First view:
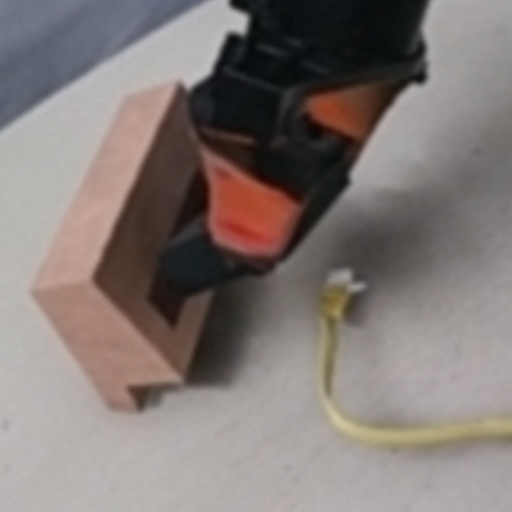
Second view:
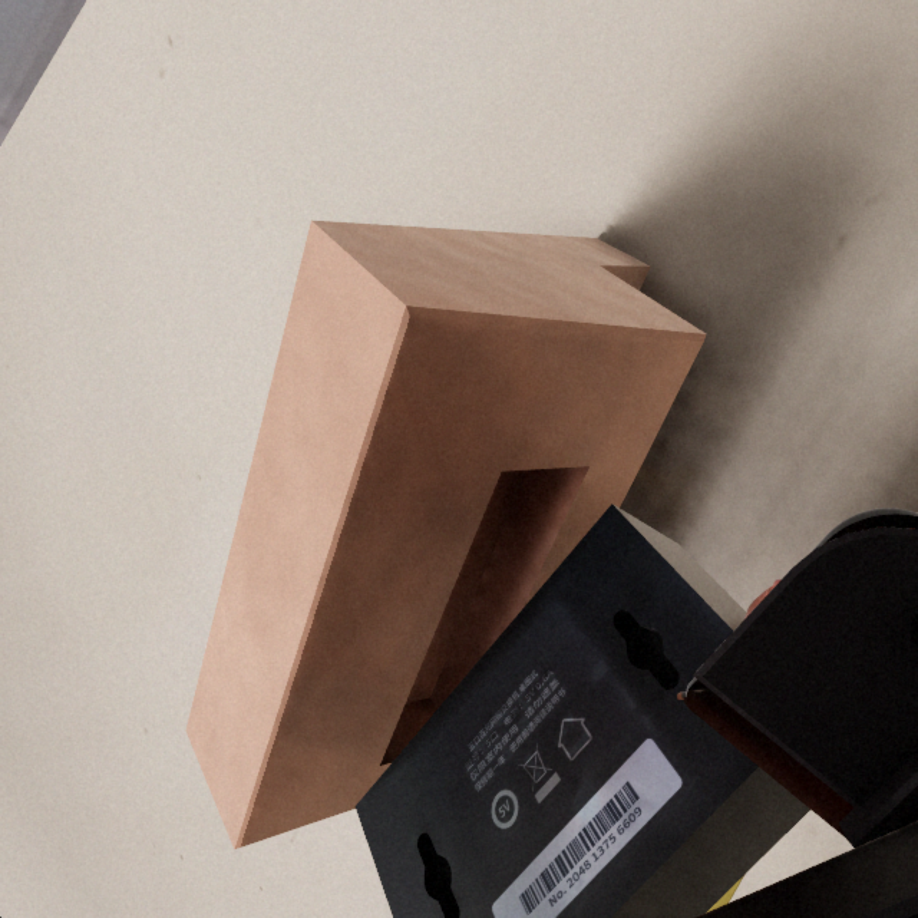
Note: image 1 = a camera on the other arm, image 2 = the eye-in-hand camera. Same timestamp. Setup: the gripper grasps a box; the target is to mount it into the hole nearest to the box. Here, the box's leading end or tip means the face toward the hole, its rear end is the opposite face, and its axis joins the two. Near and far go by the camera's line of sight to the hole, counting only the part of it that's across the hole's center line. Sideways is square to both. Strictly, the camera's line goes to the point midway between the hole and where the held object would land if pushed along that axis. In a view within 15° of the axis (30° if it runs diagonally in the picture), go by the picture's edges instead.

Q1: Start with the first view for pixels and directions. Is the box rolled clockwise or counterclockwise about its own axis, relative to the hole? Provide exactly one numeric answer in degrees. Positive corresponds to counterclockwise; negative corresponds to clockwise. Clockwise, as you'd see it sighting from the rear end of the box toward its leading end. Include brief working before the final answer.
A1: Across its leading end, its midline runs from [201, 212] to [227, 255]
Matched to the hole, that would run from [197, 218] to [230, 249]
So it's rolled about 22° clockwise
Answer: -22
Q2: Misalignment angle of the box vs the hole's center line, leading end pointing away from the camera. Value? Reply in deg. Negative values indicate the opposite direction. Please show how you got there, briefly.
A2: If it were straight, the box would be seen about 59° from end-on
It's seen about 54° from end-on
Its rear end leans 59 - 54 = 5° towards the camera, so its leading end points away from the camera
Answer: 5
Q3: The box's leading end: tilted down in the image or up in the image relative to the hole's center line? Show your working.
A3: Leading end at [214, 234]
10 mm back along its center line: [231, 226]
If it were straight, that would be at [233, 230]
The difference has a component of 4.0 px up in the image
At about 2.24 px/mm, that's 4.0 / 2.24 = 1.8 mm
Its rear end leans asin(1.8 / 10) = 10° that way, so its leading end points down in the image
Answer: Down
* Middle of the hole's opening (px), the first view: [186, 244]
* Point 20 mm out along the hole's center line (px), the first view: [223, 237]
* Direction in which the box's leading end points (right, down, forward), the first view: [-0.73, 0.16, 0.67]
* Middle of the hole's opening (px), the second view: [477, 626]
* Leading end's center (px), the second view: [515, 676]
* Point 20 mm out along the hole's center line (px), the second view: [531, 693]
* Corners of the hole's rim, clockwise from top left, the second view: [501, 471], [589, 466], [460, 741], [379, 766]
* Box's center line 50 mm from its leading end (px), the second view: [653, 902]
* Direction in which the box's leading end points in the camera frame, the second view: [-0.38, -0.51, 0.77]
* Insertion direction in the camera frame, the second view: [-0.53, -0.56, 0.64]
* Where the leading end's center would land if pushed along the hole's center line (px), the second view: [473, 623]
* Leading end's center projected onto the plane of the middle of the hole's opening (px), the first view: [185, 239]
